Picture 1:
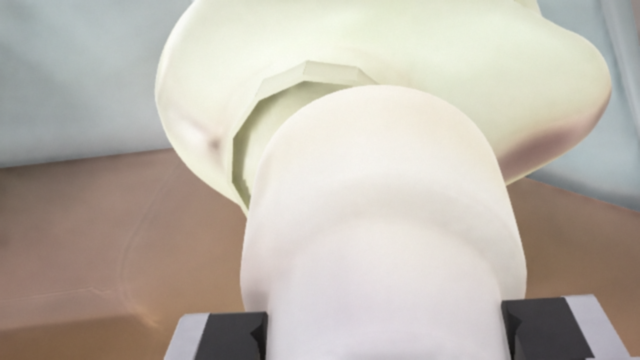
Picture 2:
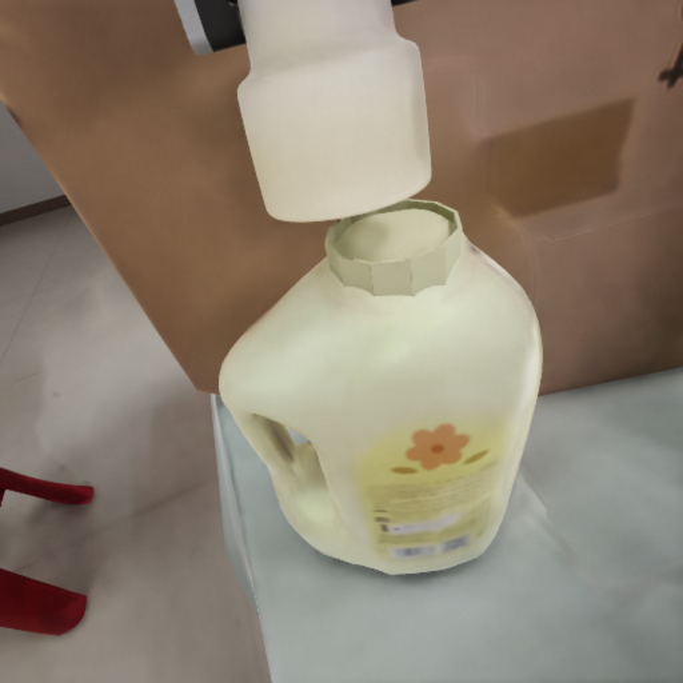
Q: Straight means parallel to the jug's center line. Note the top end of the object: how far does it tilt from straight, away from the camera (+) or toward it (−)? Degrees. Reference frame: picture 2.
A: 6°
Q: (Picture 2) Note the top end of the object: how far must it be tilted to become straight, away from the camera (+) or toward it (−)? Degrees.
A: -6°
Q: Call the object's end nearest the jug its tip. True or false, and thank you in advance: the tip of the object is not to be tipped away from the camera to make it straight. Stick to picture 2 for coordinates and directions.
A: False
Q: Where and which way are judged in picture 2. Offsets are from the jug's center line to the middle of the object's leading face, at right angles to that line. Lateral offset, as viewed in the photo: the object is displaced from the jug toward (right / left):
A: Left
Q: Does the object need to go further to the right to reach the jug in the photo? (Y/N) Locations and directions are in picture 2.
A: Y
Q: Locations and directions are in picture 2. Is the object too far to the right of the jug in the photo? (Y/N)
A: N
